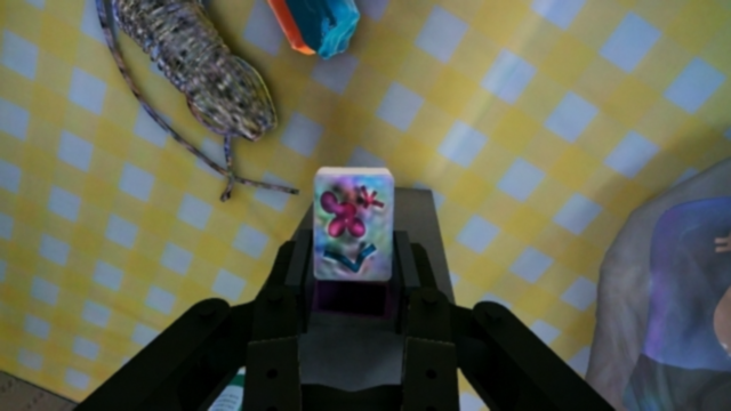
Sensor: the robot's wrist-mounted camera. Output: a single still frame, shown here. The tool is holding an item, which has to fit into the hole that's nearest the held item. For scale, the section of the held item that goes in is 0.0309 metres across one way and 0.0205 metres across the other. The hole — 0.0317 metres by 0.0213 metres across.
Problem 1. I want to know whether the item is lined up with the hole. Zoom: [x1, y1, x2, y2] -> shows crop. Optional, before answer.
[190, 120, 440, 370]
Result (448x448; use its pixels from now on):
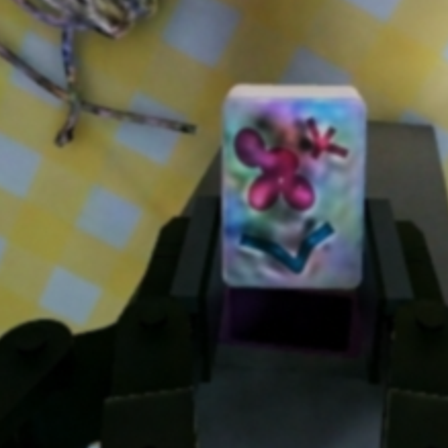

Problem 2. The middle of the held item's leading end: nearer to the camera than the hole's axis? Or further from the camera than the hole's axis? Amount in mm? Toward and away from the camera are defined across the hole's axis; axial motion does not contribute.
Nearer, 0.2 mm

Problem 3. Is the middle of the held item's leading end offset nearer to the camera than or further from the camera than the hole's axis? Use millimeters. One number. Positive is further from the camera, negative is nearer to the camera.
-0.2

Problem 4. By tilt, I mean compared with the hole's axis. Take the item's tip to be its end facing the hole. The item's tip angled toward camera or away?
toward

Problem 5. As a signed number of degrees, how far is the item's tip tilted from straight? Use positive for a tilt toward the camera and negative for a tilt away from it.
+10°

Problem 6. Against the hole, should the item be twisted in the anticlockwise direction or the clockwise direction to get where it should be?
clockwise

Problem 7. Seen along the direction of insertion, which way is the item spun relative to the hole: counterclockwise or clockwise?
It's spun counterclockwise.

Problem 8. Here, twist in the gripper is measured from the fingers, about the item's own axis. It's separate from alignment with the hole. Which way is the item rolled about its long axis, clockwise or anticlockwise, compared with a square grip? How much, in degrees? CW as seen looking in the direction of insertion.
0°

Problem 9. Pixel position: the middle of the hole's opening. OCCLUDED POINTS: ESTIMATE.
x=286, y=316

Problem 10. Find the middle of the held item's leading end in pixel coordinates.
x=291, y=271

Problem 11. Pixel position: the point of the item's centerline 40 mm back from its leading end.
x=297, y=102

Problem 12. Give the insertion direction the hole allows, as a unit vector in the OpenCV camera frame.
[-0.06, 0.92, 0.40]

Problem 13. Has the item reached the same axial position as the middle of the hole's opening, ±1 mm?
No

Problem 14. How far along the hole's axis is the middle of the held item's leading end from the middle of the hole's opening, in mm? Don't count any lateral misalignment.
13.1 mm

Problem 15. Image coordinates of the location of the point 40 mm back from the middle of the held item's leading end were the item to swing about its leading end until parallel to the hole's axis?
x=300, y=110

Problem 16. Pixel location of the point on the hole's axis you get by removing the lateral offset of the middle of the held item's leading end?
x=289, y=270

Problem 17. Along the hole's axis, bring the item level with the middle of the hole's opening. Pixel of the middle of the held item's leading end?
x=289, y=317
